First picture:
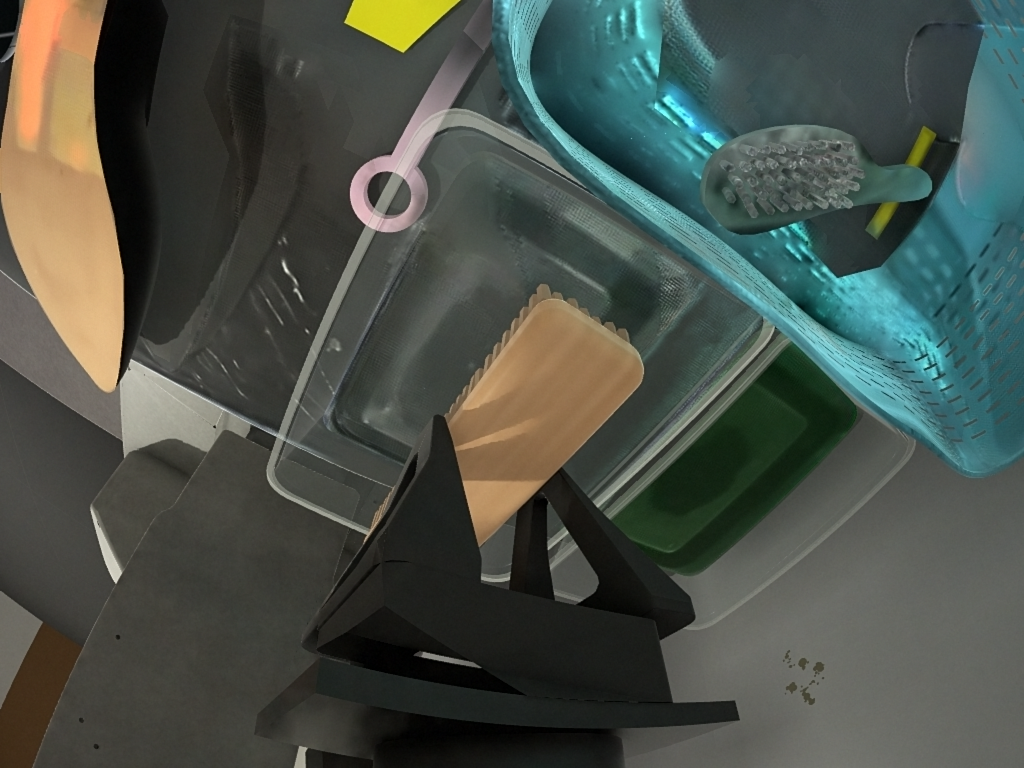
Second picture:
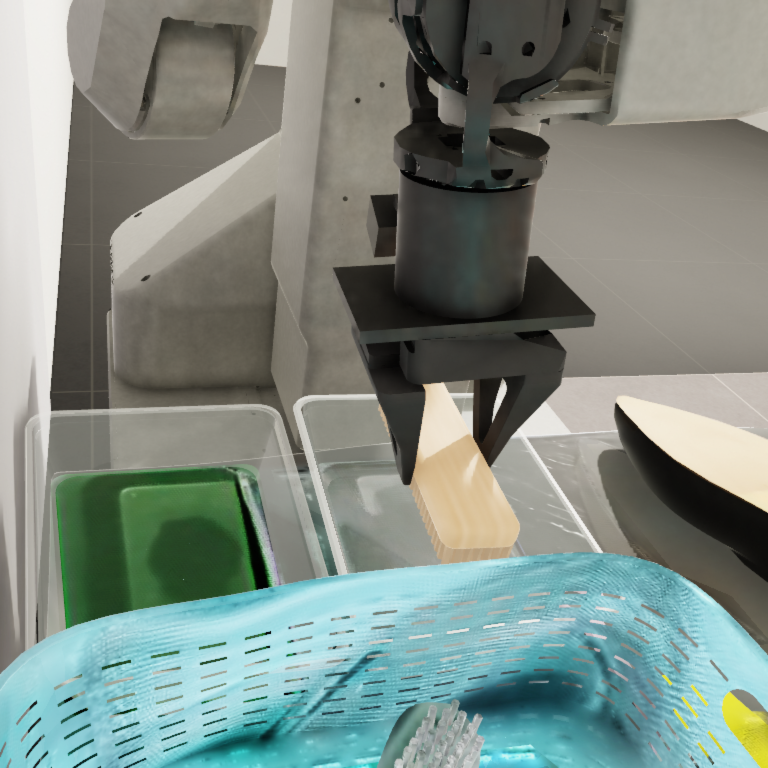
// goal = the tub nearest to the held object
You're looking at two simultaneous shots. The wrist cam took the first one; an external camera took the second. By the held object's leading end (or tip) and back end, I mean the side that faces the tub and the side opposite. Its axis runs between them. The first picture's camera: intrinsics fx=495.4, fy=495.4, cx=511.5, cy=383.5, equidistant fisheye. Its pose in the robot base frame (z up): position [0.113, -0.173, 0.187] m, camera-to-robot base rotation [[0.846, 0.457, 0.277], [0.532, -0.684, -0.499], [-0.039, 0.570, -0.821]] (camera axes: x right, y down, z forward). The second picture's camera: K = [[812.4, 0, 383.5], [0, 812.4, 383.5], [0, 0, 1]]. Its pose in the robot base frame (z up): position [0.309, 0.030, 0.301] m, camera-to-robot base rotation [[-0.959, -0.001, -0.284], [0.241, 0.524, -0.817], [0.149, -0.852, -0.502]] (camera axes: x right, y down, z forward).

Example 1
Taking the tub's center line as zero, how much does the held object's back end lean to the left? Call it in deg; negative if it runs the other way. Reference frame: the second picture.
-1
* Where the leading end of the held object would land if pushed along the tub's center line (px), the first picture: [480, 434]
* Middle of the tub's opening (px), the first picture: [480, 420]
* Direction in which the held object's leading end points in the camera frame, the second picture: [-0.17, 0.85, 0.51]
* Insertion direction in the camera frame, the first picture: [0.04, -0.57, 0.82]
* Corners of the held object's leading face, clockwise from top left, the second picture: [377, 408], [430, 409], [509, 567], [442, 571]

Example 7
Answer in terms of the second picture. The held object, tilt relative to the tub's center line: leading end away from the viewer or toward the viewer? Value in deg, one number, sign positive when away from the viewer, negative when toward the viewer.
0
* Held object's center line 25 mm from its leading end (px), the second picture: [445, 440]
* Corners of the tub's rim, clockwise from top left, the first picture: [450, 91], [779, 324], [499, 585], [266, 484]
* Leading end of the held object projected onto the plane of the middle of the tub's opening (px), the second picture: [434, 482]

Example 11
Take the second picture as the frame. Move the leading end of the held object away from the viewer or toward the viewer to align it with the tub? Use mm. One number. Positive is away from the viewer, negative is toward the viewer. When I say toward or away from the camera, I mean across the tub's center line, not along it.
-4.0

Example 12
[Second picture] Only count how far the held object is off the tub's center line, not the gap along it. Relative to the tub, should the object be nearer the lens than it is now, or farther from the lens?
Nearer
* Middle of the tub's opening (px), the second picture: [444, 489]
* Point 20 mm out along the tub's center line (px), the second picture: [452, 458]
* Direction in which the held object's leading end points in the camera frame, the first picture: [0.05, -0.55, 0.83]
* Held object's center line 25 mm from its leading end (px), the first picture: [472, 487]
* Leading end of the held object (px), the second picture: [435, 478]
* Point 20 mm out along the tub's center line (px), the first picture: [475, 457]
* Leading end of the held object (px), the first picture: [480, 439]
